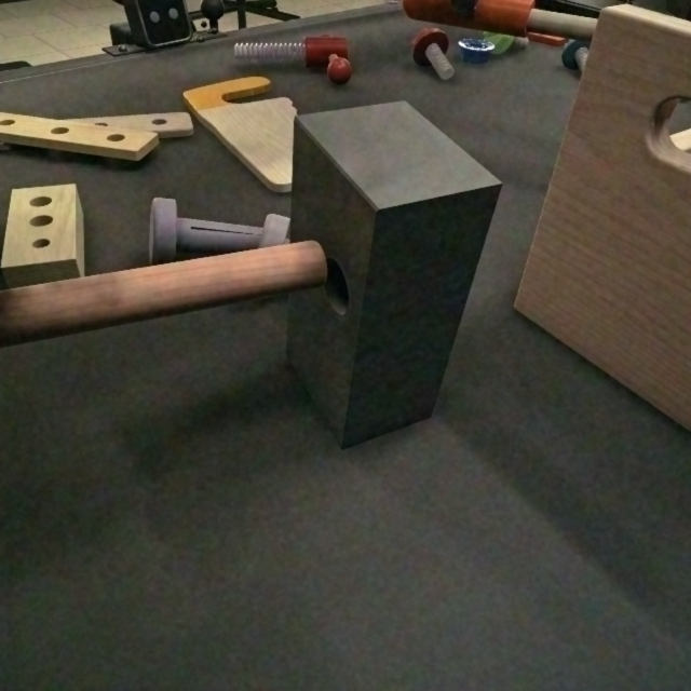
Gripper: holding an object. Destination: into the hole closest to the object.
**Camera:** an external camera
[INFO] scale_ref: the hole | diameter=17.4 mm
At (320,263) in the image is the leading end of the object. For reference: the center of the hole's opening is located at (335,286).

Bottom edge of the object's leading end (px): (325,286)
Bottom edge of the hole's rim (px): (342,314)
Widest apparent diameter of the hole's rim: 58 px
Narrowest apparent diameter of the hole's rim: 22 px
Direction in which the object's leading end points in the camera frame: [0.92, -0.21, 0.33]
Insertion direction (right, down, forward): [0.89, -0.27, 0.37]
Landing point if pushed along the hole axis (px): (336,259)
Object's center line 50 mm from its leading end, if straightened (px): (145,305)
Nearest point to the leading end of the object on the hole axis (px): (320,290)

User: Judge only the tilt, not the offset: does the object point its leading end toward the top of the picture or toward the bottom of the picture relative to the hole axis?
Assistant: Down

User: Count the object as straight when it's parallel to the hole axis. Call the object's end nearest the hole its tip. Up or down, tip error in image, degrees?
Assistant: Down 3.3°

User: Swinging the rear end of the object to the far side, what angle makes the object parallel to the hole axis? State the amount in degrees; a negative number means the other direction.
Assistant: -2.9

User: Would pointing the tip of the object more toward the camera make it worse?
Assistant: Yes

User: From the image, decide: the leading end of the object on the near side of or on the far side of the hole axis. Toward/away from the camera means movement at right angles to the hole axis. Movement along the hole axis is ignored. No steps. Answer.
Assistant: Near side
